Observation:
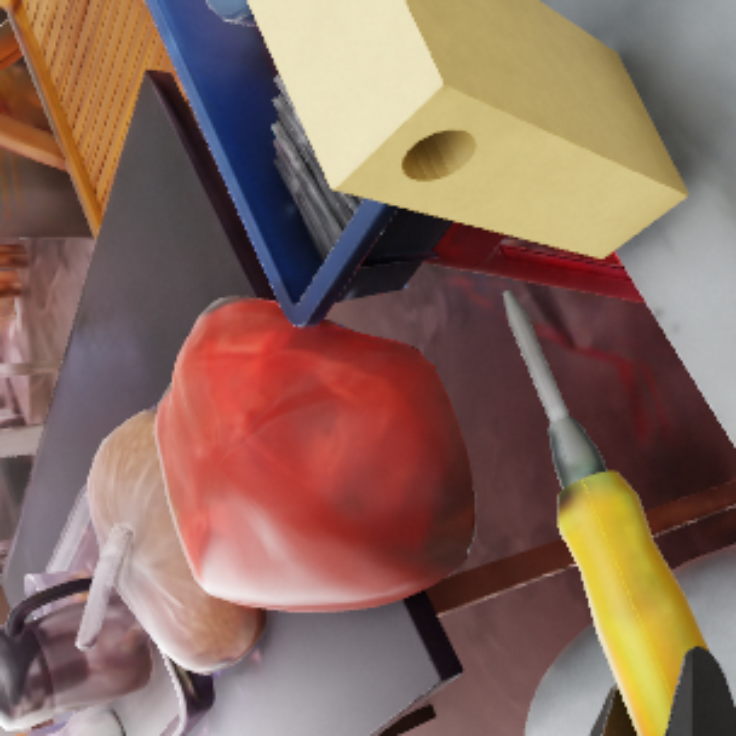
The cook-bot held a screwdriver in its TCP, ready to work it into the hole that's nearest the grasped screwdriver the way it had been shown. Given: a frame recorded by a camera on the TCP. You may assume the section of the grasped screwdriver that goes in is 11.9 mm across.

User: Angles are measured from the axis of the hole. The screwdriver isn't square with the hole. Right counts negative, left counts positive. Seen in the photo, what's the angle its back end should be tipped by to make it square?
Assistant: -2°
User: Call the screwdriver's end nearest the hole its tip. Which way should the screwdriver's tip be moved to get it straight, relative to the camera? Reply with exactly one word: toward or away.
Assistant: toward
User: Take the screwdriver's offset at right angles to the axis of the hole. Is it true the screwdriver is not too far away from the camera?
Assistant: Yes
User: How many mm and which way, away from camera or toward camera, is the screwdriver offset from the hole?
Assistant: 4.0 mm toward the camera.
